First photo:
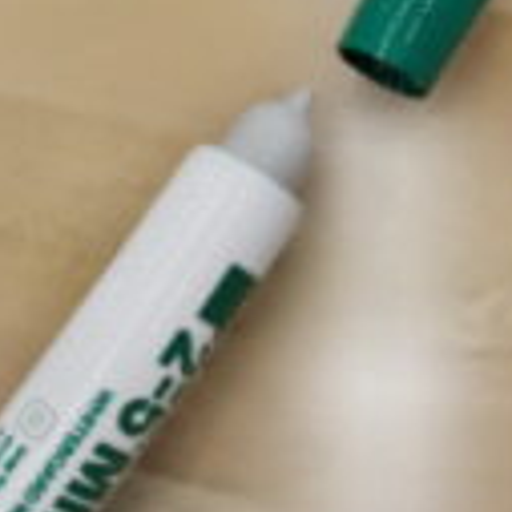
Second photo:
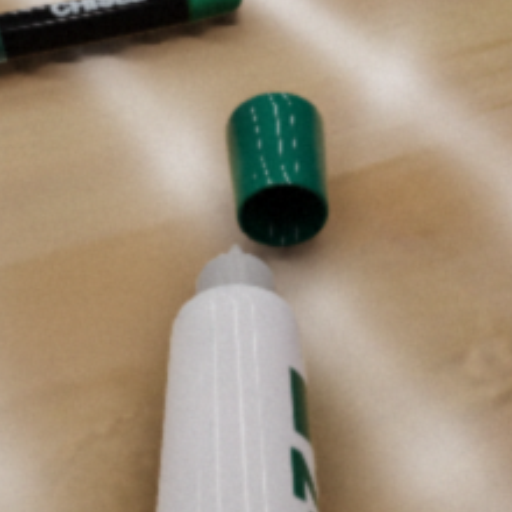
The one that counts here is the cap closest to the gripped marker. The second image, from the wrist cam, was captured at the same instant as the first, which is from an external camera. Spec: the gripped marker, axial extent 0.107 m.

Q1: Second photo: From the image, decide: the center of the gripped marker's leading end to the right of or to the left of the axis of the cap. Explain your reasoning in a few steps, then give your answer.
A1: Leading end at x=235, y=247, cap at x=283, y=216
Gap along the axis ≈ 6.7 mm
Pushed straight in, it lands at x=234, y=216
Its miss has a component of 48.0 px to the left
Scale that way ≈ 6.21 px/mm
Offset = 48.0 / 6.21 = 7.7 mm
So: left
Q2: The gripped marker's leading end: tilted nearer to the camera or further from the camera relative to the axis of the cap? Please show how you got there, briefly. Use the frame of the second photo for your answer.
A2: If it were straight, the gripped marker would be seen about 48° from end-on
It's seen about 44° from end-on
Its back end leans 48 - 44 = 4° nearer to the camera, so its leading end points further from the camera
So: further
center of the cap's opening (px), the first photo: x=381, y=73
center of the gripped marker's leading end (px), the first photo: x=310, y=88
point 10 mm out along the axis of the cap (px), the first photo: x=346, y=133
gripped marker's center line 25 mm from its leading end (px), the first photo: x=212, y=234
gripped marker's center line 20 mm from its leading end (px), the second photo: x=236, y=352
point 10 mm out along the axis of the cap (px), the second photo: x=287, y=263
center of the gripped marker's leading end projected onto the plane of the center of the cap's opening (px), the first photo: x=333, y=49
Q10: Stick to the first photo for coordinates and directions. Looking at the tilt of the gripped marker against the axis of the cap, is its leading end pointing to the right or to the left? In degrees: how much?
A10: 2° right
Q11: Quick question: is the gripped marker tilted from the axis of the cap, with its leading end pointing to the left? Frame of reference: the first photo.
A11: no
